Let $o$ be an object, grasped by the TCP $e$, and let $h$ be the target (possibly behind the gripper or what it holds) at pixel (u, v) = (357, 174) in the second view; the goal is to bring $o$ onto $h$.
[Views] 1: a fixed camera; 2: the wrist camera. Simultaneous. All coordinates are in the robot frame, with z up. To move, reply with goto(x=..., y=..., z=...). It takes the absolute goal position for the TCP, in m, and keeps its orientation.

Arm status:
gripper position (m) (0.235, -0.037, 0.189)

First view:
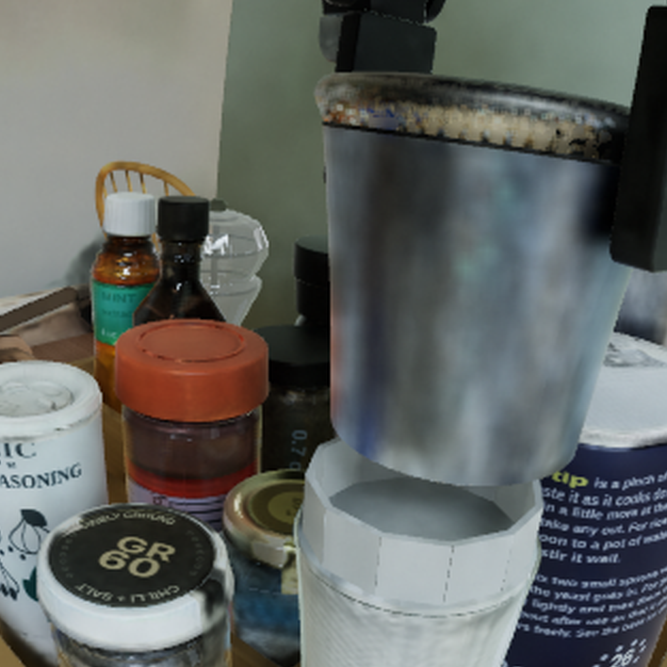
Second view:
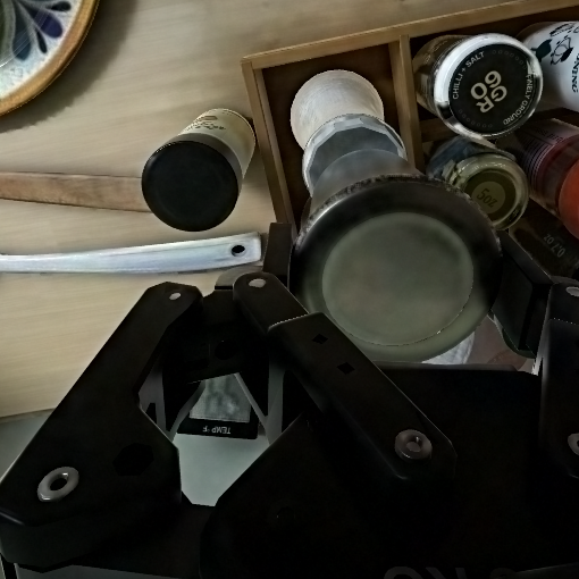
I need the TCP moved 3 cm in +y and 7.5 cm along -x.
goto(x=0.160, y=-0.007, z=0.189)
